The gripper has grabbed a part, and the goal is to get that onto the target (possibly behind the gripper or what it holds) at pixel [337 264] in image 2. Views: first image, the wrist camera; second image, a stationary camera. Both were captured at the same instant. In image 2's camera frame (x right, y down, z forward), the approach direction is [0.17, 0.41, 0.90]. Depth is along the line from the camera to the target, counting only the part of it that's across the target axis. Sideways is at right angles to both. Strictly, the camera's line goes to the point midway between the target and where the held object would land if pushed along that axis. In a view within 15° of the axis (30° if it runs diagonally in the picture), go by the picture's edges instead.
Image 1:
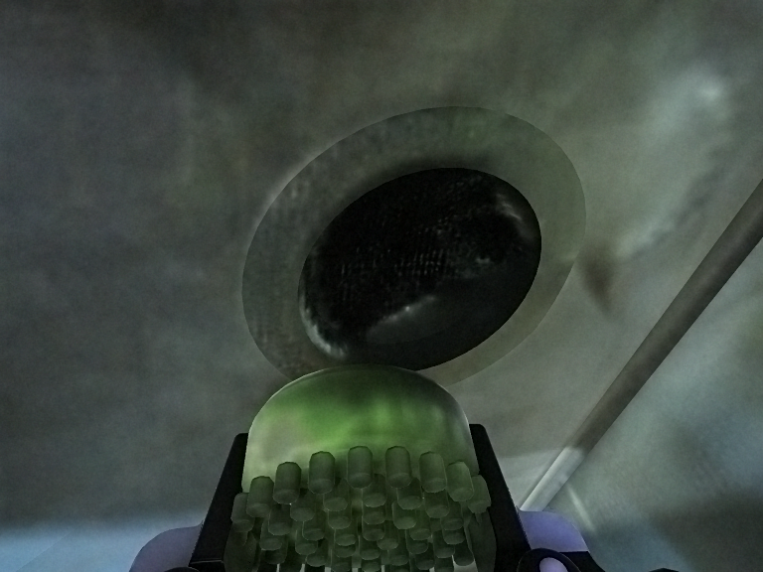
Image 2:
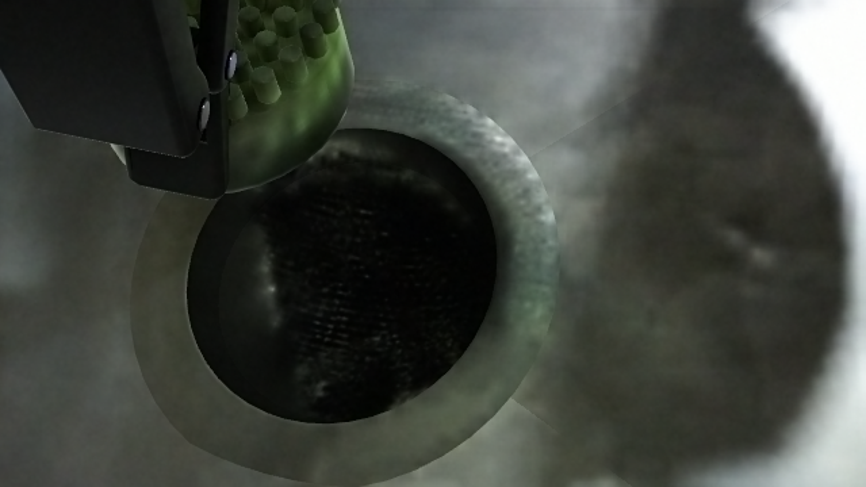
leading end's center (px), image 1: [360, 428]
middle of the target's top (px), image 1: [425, 289]
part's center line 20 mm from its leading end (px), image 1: [362, 496]
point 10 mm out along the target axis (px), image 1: [436, 309]
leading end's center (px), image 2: [235, 104]
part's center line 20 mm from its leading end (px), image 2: [210, 45]
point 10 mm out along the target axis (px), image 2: [327, 249]
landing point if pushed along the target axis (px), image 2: [275, 163]
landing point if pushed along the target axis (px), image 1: [340, 353]
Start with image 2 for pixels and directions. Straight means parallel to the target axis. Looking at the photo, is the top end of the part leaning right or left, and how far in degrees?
Right, 8°
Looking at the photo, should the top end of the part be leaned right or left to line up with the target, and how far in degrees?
Left, 8°
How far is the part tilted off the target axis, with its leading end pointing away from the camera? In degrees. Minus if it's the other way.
-7
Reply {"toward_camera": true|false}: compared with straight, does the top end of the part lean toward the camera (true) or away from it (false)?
{"toward_camera": false}
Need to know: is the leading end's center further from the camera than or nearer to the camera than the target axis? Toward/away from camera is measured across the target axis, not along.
further
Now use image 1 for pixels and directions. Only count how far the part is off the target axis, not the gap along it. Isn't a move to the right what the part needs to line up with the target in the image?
Yes
